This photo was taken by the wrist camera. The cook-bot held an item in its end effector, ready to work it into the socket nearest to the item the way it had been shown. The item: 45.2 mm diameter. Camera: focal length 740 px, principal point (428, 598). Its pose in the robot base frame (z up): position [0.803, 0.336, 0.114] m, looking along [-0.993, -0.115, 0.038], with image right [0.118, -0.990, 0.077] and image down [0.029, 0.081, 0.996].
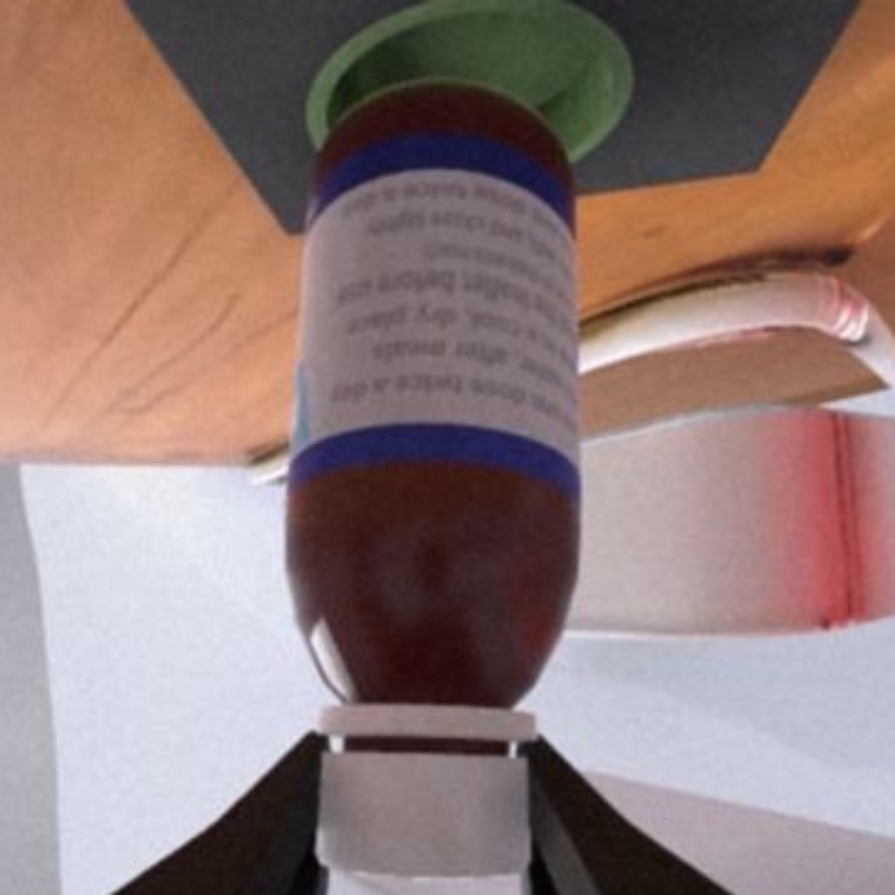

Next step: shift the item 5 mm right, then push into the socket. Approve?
No. Swing the item's rear end 5° right and 15° to the far side, pivoting on its leading end. Then make that move, and push it straight in.
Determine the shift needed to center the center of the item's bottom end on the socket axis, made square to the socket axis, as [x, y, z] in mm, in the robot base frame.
[0.9, -5.0, 0.0]
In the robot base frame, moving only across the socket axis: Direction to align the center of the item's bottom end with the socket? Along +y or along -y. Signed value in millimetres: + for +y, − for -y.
-5
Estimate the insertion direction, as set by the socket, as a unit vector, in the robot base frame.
[0.00, 0.00, -1.00]
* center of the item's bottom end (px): (442, 182)
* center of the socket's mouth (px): (467, 117)
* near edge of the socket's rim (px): (463, 12)
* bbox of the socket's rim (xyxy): [326, 11, 611, 190]
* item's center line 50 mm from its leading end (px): (434, 452)
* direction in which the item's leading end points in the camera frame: [0.03, -0.98, 0.22]
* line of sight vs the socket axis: 60°
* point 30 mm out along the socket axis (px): (480, 293)
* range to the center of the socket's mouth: 15.2 cm
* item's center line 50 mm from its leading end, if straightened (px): (464, 472)
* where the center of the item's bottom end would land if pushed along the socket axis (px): (438, 121)
